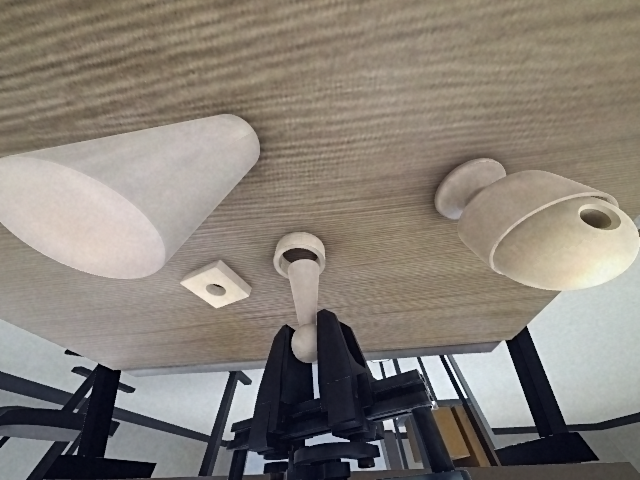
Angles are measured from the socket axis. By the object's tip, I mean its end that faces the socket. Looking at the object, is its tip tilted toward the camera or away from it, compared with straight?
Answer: toward
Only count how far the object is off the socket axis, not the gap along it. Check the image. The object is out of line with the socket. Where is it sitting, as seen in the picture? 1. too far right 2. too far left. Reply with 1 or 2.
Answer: 1
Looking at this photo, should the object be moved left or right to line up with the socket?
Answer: It should be moved left.
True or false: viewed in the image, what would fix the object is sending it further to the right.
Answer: False
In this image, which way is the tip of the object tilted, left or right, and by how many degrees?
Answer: Left, 6.6 degrees
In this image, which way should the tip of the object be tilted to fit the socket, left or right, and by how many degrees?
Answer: Right, 6.6 degrees
